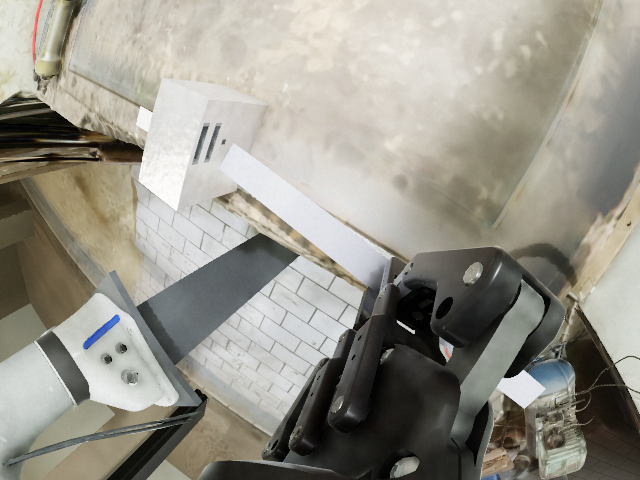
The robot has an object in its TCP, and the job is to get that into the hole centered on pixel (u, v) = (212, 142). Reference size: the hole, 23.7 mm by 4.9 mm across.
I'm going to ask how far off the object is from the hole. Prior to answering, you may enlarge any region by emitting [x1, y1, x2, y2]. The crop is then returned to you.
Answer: [180, 90, 330, 240]
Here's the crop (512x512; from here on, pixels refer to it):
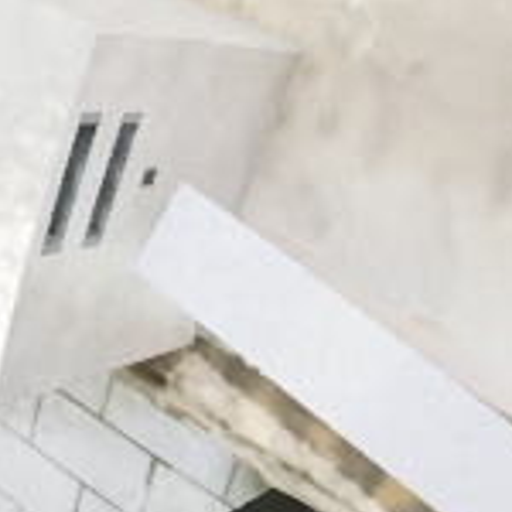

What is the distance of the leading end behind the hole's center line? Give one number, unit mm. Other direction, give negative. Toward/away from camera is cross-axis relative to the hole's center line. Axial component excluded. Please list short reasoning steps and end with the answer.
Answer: Leading end at (158, 225), hole at (111, 180)
Gap along the axis ≈ 8.1 mm
Pushed straight in, it lands at (129, 208)
Its miss has a component of 29.5 px away from the viewer
Scale that way ≈ 2.89 px/mm
Offset = 29.5 / 2.89 = 10.2 mm
So: 10.2

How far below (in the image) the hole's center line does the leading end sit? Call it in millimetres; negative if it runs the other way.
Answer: 2.8

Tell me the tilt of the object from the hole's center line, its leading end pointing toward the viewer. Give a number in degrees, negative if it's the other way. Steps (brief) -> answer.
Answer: If it were straight, the object would be seen about 58° from end-on
It's seen about 57° from end-on
Its tail end leans 58 - 57 = 1° toward the viewer, so its leading end points away from the viewer
So: -1

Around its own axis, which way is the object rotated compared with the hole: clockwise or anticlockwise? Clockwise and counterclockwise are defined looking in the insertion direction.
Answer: Clockwise

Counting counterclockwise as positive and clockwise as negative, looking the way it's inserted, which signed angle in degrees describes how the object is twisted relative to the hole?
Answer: -12°

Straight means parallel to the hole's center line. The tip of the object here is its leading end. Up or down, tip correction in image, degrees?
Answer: Down 6°
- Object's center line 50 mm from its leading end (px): (350, 373)
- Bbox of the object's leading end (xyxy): [132, 181, 185, 268]
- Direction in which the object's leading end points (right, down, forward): [-0.78, -0.61, 0.15]
